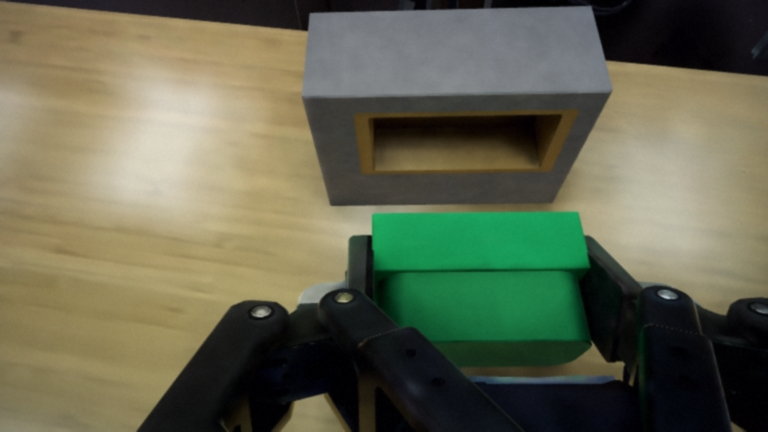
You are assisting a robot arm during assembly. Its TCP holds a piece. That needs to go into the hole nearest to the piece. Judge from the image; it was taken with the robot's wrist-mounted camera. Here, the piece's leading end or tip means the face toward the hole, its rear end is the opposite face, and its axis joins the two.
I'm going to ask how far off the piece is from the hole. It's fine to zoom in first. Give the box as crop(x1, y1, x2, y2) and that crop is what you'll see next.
crop(330, 50, 690, 410)
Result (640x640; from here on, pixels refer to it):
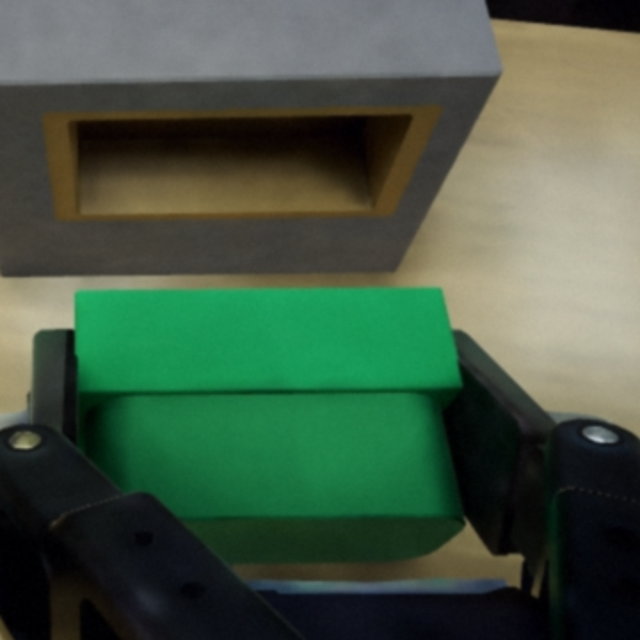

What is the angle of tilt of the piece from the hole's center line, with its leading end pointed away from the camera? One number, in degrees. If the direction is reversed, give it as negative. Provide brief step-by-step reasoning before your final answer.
If it were straight, the piece would be seen about 65° from end-on
It's seen about 63° from end-on
Its rear end leans 65 - 63 = 2° toward the camera, so its leading end points away from the camera
Answer: +2

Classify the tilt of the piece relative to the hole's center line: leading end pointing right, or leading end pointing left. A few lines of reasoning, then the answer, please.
Leading end at x=245, y=331
30 mm back along its center line: x=263, y=488
If it were straight, that would be at x=258, y=491
The difference has a component of 5.2 px right
At about 6.01 px/mm, that's 5.2 / 6.01 = 0.9 mm
Its rear end leans asin(0.9 / 30) = 2° that way, so its leading end points left
Answer: Left

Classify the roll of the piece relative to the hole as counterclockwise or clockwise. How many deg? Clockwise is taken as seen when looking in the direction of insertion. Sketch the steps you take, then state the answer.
Across its leading end, its midline runs from x=75, y=332 to x=414, y=329
Matched to the hole, that would run from x=75, y=336 to x=417, y=325
So it's rolled about 3° clockwise
Answer: Clockwise, 3 degrees

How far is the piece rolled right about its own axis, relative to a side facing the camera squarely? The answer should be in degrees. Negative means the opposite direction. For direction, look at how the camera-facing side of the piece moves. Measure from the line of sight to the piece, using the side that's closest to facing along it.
+12

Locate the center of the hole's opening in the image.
x=231, y=168

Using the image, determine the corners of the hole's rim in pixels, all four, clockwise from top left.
x=67, y=120, x=414, y=114, x=373, y=210, x=76, y=214

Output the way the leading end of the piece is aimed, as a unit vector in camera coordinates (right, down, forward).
[-0.02, -0.86, 0.50]

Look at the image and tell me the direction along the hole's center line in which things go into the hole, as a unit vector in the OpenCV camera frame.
[0.00, -0.89, 0.46]

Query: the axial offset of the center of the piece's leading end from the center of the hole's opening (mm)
36.4 mm

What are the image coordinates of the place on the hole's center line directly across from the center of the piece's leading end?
x=244, y=331

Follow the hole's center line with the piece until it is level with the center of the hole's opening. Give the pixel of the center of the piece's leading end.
x=232, y=168
